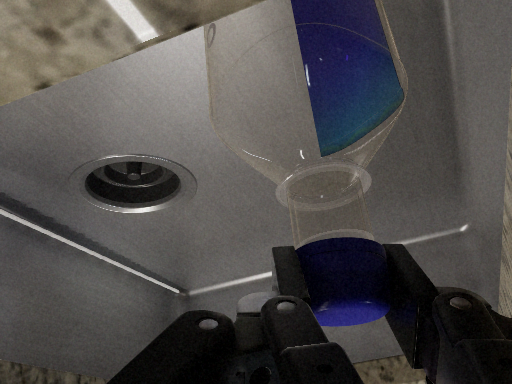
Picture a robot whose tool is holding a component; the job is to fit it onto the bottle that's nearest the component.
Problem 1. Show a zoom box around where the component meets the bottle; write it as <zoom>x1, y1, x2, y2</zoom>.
<zoom>260, 190, 400, 330</zoom>
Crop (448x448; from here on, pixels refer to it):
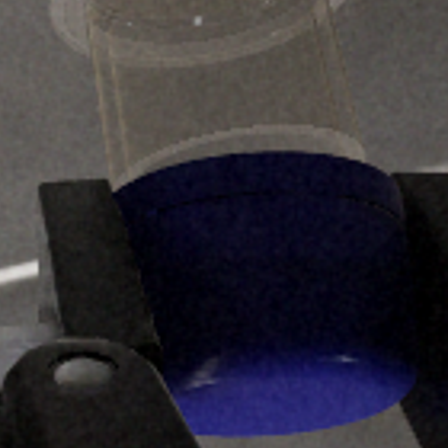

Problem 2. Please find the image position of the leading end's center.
(246, 208)

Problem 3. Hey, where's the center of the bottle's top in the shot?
(237, 179)

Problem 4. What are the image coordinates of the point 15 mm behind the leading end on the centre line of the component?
(262, 356)

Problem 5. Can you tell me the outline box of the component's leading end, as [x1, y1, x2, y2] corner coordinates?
[95, 149, 399, 257]

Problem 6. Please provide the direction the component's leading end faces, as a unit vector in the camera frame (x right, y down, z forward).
[-0.03, -0.89, 0.46]

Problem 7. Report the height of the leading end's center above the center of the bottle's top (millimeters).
2 mm

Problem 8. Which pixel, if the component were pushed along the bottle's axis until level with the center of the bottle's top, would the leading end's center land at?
(242, 185)

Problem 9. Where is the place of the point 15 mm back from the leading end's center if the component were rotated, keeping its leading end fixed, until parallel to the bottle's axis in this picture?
(274, 355)

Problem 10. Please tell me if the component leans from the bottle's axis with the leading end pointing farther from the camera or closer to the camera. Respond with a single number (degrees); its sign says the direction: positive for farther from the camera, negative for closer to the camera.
-0.1

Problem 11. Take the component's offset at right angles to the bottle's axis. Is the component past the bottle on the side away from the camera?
Yes

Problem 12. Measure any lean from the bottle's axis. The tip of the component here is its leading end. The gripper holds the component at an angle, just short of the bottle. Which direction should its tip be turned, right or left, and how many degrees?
Left, 4.3 degrees
